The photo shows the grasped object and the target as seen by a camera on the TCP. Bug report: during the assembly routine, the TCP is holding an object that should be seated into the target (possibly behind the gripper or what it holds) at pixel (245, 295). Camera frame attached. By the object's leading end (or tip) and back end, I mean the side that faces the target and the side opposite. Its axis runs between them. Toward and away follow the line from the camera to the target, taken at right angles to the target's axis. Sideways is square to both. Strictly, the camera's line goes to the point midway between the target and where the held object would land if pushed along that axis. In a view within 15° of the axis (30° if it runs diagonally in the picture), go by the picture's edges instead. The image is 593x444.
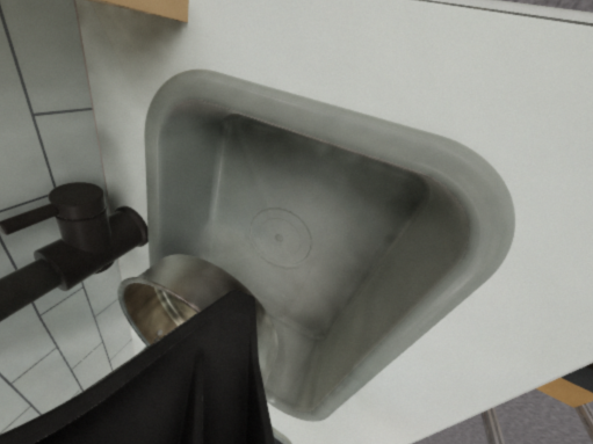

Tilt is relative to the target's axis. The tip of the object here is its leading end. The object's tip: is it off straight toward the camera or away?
Toward, by 4°.
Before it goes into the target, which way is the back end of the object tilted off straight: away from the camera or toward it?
The back end is tilted 4° away from the camera.
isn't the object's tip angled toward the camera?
yes
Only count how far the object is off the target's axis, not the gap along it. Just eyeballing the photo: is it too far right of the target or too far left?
It's too far left.
